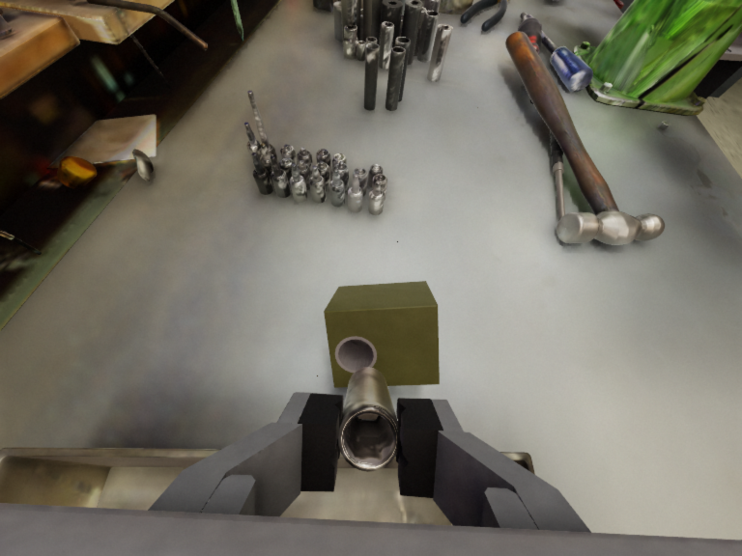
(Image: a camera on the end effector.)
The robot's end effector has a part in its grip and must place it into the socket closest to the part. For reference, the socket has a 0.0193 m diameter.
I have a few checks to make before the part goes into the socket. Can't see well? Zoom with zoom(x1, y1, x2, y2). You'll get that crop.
zoom(240, 266, 530, 556)
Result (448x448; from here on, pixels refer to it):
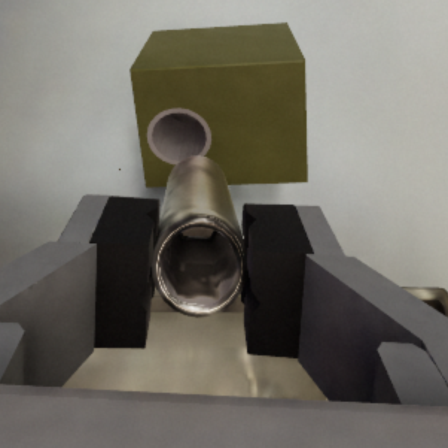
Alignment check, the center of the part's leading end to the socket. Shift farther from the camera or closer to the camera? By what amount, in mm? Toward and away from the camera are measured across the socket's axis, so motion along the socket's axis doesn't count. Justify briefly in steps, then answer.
Leading end at (196, 184), socket at (179, 137)
Gap along the axis ≈ 25.7 mm
Pushed straight in, it lands at (202, 137)
Its miss has a component of 3.5 px closer to the camera
Scale that way ≈ 2.51 px/mm
Offset = 3.5 / 2.51 = 1.4 mm
=> 1.4 mm farther
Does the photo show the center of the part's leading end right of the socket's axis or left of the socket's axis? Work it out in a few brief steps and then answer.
Leading end at (196, 184), socket at (179, 137)
Gap along the axis ≈ 25.7 mm
Pushed straight in, it lands at (202, 137)
Its miss has a component of 22.9 px right
Scale that way ≈ 2.83 px/mm
Offset = 22.9 / 2.83 = 8.1 mm
=> Right
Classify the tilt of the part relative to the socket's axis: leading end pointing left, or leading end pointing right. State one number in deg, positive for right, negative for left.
-1
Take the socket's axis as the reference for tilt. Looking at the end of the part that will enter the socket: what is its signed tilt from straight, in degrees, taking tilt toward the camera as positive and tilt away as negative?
-22°
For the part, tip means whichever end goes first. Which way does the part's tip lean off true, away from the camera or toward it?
Away
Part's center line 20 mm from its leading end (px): (197, 208)
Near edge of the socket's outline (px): (182, 112)
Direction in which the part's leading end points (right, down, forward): [-0.02, 0.11, 0.99]
